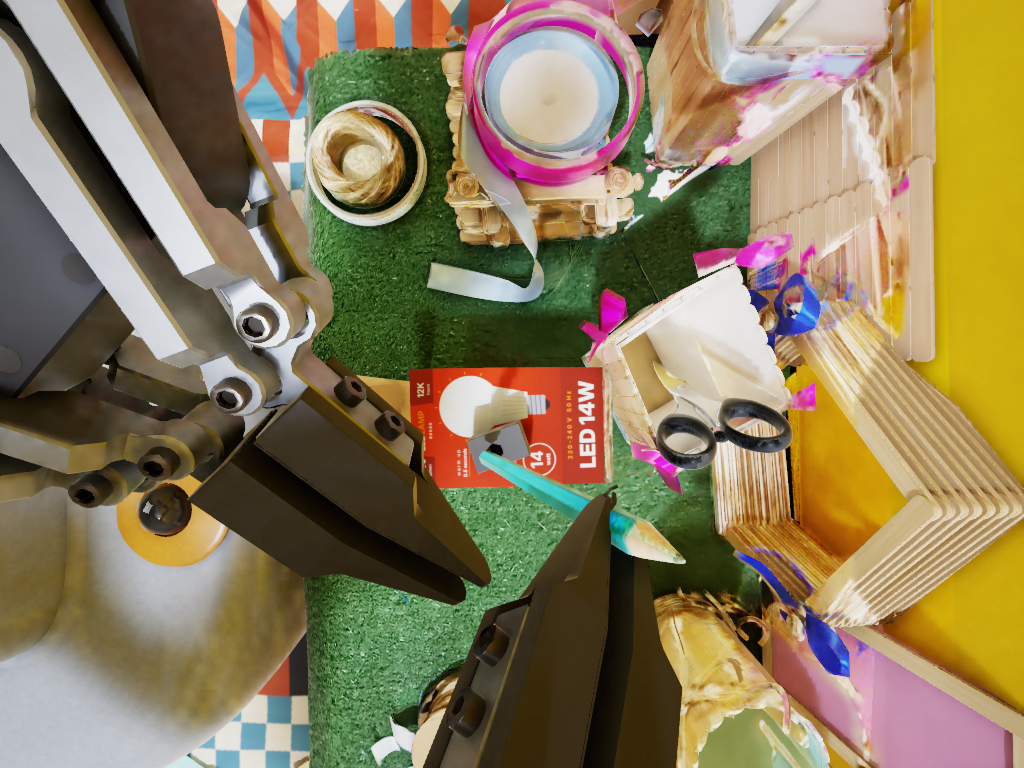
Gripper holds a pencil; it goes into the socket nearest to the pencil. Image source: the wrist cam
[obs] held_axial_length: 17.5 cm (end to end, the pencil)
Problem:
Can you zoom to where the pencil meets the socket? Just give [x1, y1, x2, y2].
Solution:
[430, 400, 530, 500]
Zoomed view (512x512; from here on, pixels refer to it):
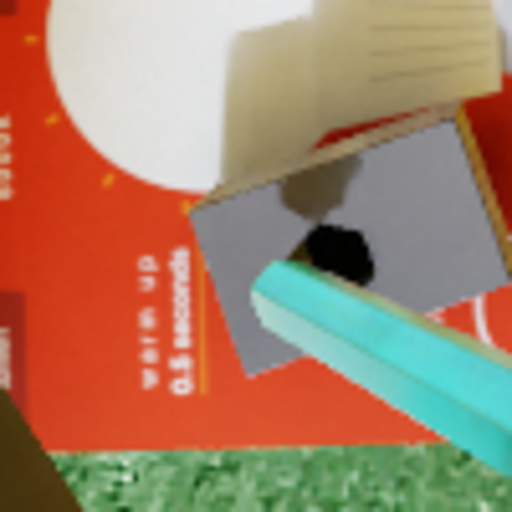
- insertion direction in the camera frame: [0.04, 0.01, 1.00]
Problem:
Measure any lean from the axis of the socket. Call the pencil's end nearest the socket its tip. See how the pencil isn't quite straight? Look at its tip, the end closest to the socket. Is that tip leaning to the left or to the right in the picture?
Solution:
Left
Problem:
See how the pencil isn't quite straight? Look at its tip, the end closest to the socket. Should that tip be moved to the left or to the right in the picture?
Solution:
Right
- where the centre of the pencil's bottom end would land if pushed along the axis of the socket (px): [297, 275]
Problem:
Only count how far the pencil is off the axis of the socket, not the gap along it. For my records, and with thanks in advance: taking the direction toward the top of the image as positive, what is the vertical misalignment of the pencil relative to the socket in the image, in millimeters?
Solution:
-1.0 mm
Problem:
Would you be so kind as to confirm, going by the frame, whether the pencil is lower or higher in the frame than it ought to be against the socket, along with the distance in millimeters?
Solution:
Lower, 1.0 mm
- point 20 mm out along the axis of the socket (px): [317, 293]
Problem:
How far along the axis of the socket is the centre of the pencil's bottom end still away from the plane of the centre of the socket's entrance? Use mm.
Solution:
Unclear from nearly end-on: probably 8 to 35 mm. A look from the side would settle it.
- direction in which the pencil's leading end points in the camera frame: [-0.24, 0.05, 0.97]
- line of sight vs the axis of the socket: 8.8°
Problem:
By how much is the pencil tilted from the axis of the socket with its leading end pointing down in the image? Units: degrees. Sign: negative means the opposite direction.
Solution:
2.4
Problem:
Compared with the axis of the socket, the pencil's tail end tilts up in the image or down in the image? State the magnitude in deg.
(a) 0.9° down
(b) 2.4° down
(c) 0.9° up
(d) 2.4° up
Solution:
d
